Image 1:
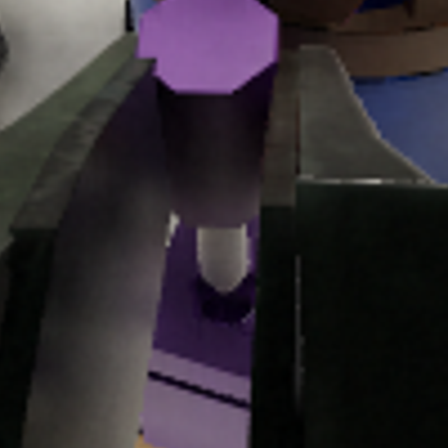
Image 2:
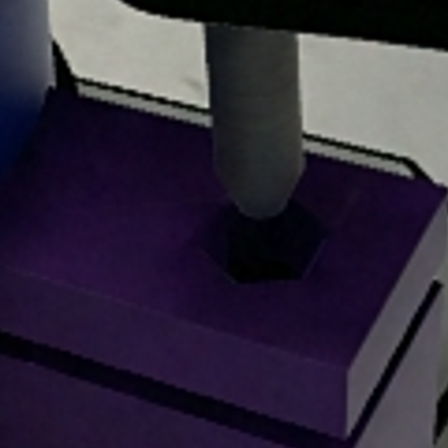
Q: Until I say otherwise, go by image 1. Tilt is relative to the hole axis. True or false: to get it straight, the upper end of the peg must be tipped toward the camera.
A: True

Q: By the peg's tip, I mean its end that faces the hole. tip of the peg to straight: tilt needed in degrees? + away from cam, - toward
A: +2°

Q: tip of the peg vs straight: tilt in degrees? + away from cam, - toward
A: -2°
